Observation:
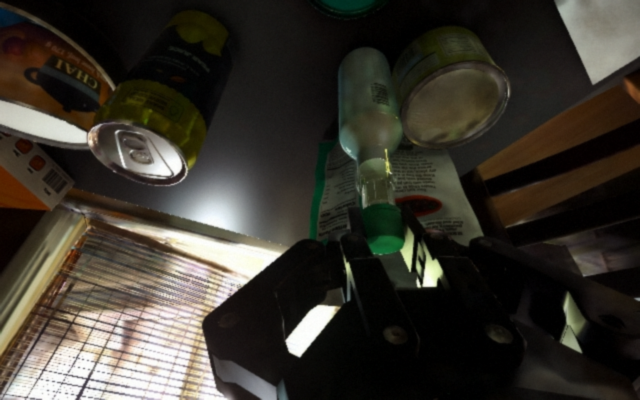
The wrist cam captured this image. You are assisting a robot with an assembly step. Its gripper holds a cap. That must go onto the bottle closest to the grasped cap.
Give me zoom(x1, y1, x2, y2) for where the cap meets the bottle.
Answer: zoom(320, 160, 430, 270)
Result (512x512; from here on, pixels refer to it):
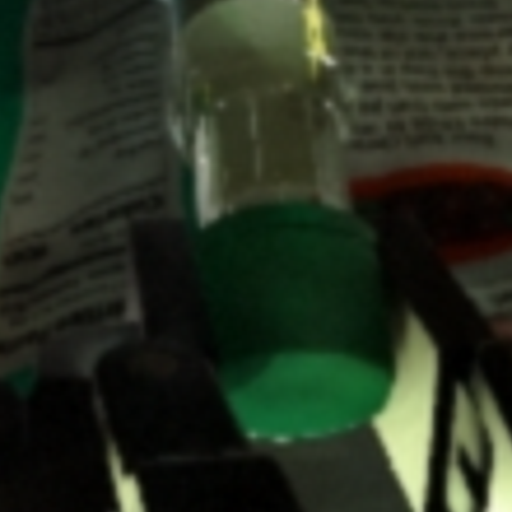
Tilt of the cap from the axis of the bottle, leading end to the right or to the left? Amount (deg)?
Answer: left, 0.4°
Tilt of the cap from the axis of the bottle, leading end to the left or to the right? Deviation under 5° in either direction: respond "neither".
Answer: neither
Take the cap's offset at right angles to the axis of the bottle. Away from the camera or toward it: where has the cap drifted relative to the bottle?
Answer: Toward it
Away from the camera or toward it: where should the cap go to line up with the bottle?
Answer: Away from it
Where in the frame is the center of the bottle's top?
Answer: (275, 226)
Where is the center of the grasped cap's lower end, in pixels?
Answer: (278, 256)
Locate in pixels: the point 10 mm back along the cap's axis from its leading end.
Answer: (287, 325)
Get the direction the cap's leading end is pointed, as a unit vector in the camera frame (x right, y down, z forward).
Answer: [0.02, -0.81, 0.59]
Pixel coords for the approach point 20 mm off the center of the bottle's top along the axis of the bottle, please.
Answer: (290, 358)
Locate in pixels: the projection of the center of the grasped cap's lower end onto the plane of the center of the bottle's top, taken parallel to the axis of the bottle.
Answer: (271, 197)
